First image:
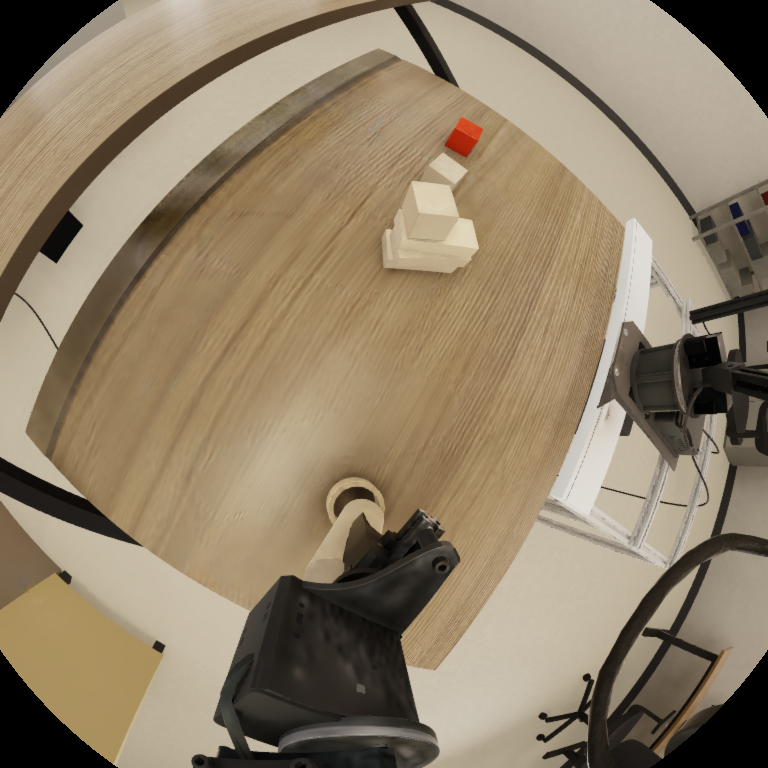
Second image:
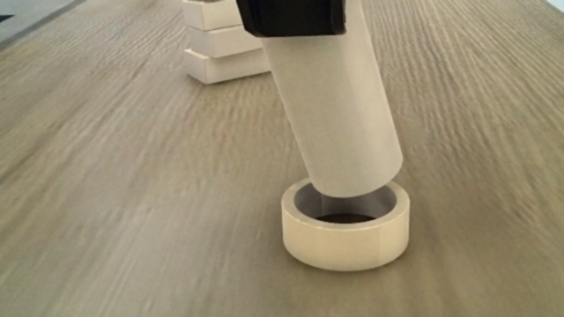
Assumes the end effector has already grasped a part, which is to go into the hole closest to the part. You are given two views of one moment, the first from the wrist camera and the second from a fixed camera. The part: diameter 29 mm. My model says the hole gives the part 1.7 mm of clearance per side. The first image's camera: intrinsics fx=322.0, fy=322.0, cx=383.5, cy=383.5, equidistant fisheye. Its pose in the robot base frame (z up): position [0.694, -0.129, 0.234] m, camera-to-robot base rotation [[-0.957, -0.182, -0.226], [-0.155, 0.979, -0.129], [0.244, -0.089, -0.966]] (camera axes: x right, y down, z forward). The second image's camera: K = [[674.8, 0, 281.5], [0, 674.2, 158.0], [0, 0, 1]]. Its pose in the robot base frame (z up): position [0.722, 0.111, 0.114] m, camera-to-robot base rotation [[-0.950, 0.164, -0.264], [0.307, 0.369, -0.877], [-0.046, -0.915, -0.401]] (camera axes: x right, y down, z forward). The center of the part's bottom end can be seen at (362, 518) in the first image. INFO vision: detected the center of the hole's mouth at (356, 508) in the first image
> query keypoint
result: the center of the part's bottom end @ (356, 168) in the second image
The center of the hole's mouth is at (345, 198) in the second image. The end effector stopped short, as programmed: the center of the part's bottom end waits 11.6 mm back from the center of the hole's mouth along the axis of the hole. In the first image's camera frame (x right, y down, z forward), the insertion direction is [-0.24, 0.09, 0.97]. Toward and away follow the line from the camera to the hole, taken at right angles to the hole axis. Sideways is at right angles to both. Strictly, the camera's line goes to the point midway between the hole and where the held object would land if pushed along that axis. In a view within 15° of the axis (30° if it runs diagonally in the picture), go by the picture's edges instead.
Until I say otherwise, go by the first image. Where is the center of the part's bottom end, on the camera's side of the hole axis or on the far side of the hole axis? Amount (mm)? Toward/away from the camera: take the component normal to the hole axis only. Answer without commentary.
4.3 mm to the far side
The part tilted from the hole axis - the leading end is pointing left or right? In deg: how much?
16 degrees right
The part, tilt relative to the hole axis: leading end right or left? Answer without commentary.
right
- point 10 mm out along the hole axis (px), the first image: (359, 513)
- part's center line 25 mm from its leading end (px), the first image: (357, 532)
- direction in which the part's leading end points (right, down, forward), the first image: [0.06, 0.08, 1.00]
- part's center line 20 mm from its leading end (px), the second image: (339, 114)
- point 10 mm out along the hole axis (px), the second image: (344, 169)
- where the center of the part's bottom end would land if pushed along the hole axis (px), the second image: (356, 201)
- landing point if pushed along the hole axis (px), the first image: (359, 513)
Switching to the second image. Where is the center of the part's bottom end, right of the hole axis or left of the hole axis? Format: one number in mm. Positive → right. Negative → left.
3.7
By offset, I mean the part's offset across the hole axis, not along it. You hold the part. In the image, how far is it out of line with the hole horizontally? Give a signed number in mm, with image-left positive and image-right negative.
-3.7 mm
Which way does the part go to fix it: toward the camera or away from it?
Away from the camera, 2.2 mm.
